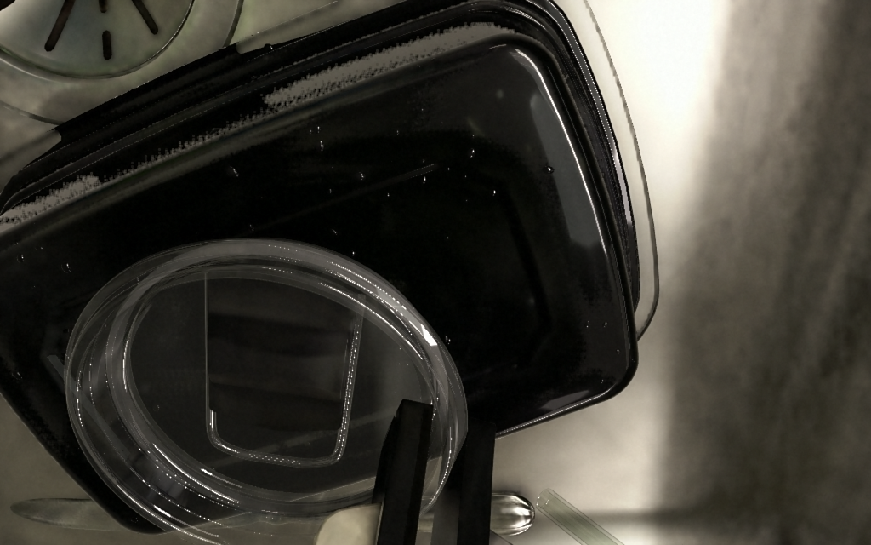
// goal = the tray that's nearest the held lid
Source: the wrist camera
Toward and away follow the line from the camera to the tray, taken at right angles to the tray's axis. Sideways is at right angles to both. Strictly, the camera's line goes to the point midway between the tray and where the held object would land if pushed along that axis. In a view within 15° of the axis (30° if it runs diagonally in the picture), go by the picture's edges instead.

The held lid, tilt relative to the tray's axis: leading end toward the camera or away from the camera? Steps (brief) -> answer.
Leading end at (285, 383)
10 mm back along its center line: (273, 410)
If it were straight, that would be at (274, 409)
The difference has a component of 1.7 px away from the camera
At about 3.41 px/mm, that's 1.7 / 3.41 = 0.5 mm
Its tail end leans asin(0.5 / 10) = 3° that way, so its leading end points toward the camera
So: Toward
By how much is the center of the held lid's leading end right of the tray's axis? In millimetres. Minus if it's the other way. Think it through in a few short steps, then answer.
Leading end at (285, 383), tray at (296, 342)
Gap along the axis ≈ 18.9 mm
Pushed straight on, it lands at (300, 343)
Its miss has a component of 4.7 px right
Scale that way ≈ 3.63 px/mm
Offset = 4.7 / 3.63 = 1.3 mm
So: 1.3
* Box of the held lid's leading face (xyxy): [122, 236, 445, 497]
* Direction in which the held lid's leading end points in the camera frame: [0.03, -0.46, 0.89]
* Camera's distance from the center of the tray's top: 16.5 cm
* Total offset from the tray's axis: 1.3 mm
